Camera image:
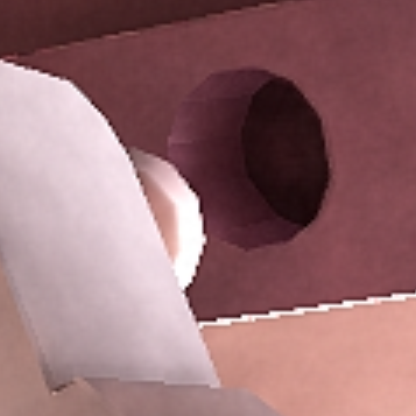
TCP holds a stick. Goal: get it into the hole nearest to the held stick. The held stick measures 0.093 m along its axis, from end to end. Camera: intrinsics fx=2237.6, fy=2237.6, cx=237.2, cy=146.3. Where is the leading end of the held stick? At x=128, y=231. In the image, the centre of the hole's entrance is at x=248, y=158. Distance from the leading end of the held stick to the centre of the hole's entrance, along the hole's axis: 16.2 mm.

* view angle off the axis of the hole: 23°
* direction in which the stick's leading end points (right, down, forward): [0.34, -0.04, 0.94]
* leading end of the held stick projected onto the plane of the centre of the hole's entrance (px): x=218, y=211

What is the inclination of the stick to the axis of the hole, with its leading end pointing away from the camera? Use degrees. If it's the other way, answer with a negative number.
3

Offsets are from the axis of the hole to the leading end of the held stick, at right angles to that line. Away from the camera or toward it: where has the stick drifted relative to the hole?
Away from it

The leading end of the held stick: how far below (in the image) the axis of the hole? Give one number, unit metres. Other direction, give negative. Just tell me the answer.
0.0037

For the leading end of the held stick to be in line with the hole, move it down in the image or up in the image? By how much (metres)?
0.0037 m up
